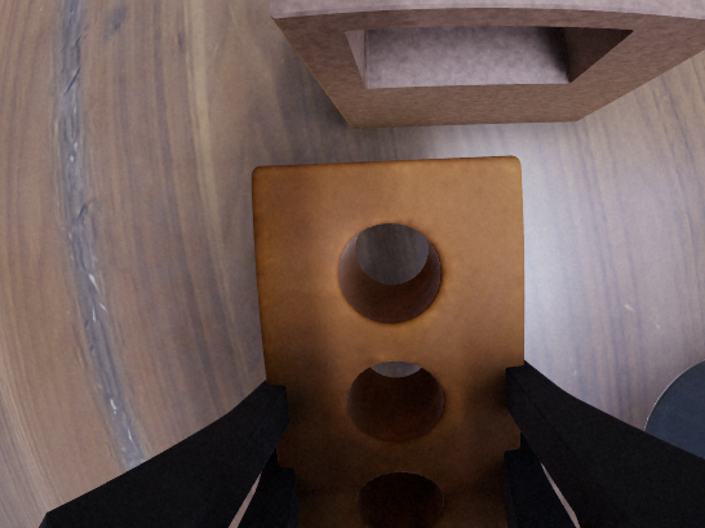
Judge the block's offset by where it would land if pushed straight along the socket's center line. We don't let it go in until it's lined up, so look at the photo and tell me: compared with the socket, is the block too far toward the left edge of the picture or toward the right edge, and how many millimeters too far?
Toward the left edge, 23 mm
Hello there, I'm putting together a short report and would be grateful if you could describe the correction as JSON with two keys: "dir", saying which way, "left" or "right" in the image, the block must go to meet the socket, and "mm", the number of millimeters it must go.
{"dir": "right", "mm": 23}
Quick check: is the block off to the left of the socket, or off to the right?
It's off to the left.
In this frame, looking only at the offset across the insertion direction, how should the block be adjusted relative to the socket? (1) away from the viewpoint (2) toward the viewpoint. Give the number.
2
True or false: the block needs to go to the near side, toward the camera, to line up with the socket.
True
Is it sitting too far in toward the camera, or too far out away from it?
Too far out away from it
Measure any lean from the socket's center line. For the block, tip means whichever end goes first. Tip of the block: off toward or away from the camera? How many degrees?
Toward, 2.7°
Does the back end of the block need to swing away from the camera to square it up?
No
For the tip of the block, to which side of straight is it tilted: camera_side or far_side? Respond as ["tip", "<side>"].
["tip", "camera_side"]
